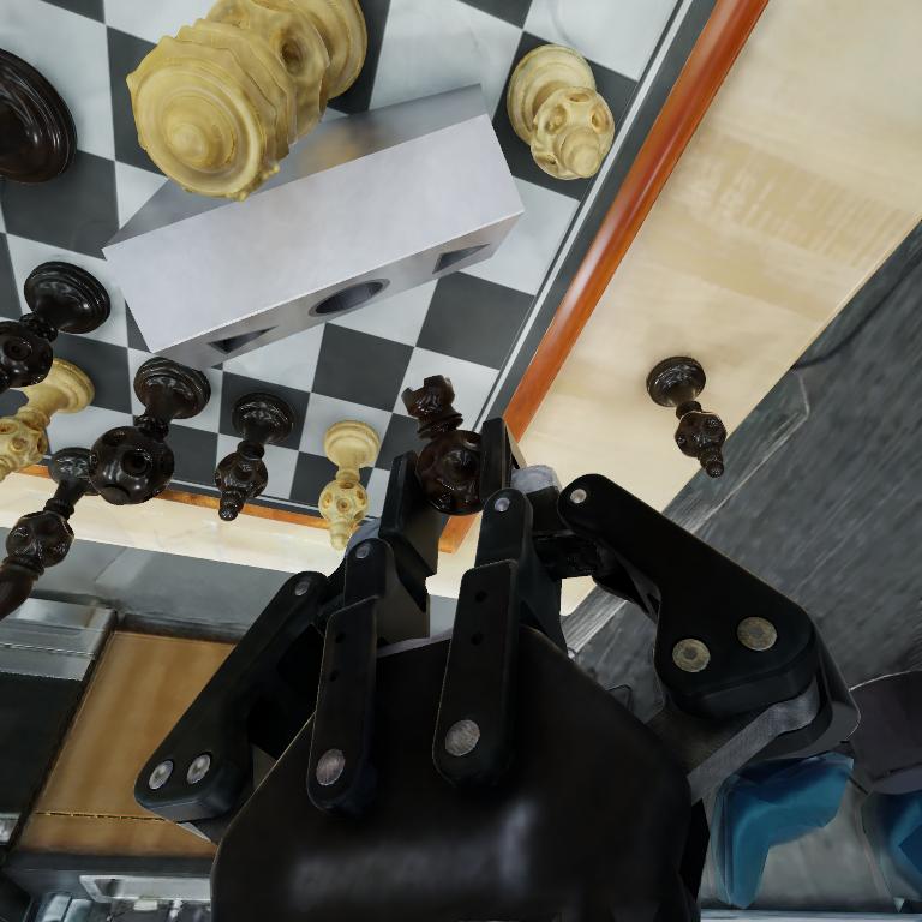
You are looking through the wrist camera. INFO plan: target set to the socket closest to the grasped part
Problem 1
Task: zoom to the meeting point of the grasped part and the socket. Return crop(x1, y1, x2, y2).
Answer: crop(190, 160, 630, 600)
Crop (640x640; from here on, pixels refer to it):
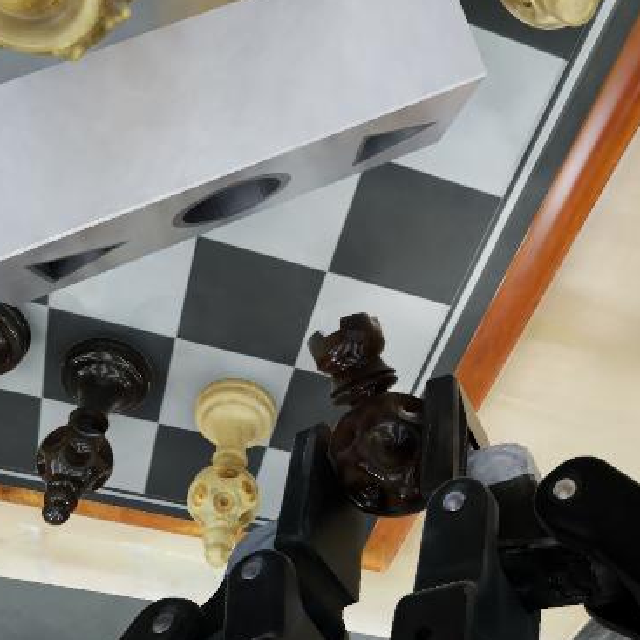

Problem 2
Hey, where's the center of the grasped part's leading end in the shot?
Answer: (341, 328)

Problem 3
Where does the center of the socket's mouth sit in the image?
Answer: (232, 201)

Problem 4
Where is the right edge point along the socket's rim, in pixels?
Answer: (280, 181)

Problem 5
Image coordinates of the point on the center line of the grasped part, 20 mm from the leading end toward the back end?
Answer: (374, 411)

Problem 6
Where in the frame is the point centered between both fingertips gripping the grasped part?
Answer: (393, 434)

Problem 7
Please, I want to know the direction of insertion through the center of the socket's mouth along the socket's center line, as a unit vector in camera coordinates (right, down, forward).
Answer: [-0.39, -0.92, -0.11]

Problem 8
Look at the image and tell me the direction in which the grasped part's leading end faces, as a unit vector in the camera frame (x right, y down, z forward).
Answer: [-0.37, -0.92, 0.15]

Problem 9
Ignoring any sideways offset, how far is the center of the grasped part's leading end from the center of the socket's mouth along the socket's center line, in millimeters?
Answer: 33.1 mm

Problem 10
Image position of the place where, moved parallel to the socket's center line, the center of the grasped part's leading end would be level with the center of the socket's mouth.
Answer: (280, 184)

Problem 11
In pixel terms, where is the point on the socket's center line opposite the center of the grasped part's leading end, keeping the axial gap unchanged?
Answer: (294, 347)

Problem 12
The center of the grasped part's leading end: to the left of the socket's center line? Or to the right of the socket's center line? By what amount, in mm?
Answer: right, 10.8 mm

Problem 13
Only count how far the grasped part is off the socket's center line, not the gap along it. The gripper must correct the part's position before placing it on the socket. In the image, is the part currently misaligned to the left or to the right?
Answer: To the right

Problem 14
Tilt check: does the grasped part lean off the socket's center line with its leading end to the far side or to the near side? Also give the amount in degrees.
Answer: far side, 15°

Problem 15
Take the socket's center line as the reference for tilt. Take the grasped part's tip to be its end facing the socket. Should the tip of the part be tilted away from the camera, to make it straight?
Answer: No

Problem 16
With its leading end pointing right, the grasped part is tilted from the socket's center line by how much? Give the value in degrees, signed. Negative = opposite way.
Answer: 1

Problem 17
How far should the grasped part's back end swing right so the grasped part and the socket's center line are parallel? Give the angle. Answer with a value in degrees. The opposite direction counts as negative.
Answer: 1
